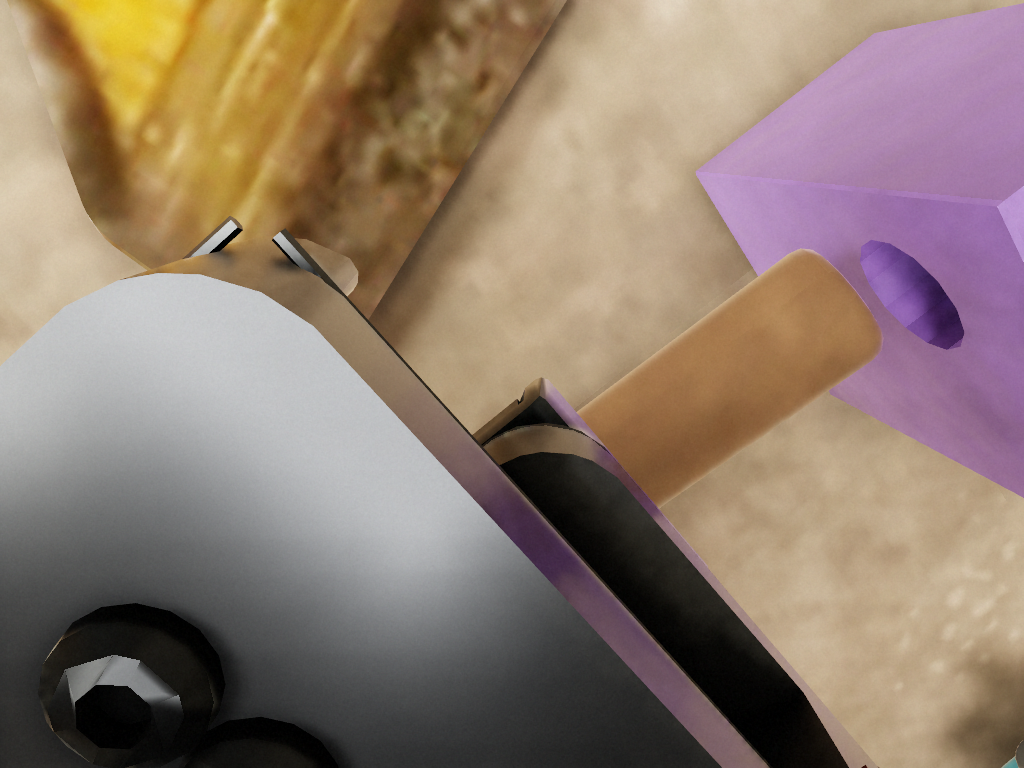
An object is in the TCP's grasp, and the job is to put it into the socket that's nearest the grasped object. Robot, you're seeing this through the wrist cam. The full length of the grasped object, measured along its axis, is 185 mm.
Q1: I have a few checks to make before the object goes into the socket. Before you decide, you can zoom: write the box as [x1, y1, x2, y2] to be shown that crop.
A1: [554, 60, 1024, 530]
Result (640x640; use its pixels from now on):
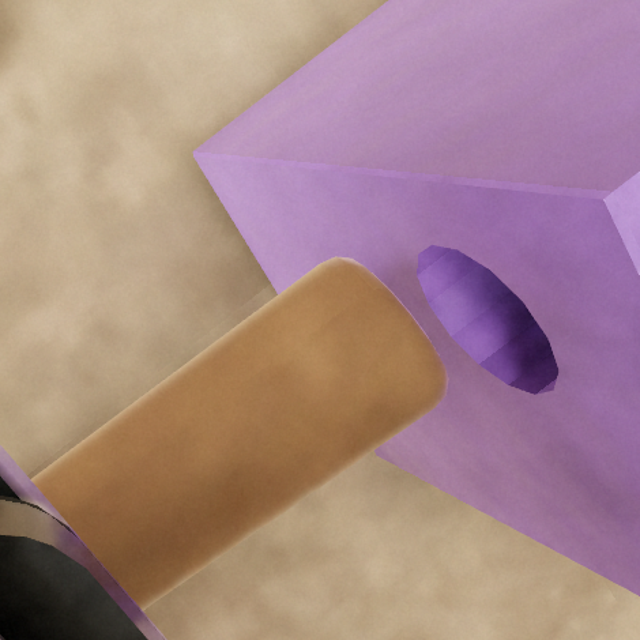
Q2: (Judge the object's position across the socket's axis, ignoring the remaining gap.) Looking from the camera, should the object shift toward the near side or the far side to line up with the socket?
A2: Far side
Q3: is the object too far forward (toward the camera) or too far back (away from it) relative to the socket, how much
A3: too far forward, 6 mm
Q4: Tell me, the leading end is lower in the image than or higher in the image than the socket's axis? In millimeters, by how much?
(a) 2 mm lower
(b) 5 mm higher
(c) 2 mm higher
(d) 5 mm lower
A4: b
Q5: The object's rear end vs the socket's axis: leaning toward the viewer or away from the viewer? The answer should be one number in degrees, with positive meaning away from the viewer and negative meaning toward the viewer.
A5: 11
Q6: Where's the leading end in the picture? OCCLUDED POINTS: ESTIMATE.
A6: (401, 317)
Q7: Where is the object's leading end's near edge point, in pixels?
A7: (412, 305)
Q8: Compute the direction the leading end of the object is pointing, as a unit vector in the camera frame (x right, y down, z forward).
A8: [0.78, -0.59, -0.22]
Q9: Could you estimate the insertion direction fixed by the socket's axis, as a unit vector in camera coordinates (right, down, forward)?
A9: [0.79, -0.61, -0.03]
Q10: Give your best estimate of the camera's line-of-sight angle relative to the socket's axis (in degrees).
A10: 68 degrees
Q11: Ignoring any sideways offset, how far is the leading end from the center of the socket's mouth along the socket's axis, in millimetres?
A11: 9 mm
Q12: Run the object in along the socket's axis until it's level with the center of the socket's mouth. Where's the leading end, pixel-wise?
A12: (469, 265)
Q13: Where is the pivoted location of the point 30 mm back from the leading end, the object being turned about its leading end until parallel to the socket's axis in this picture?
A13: (168, 495)
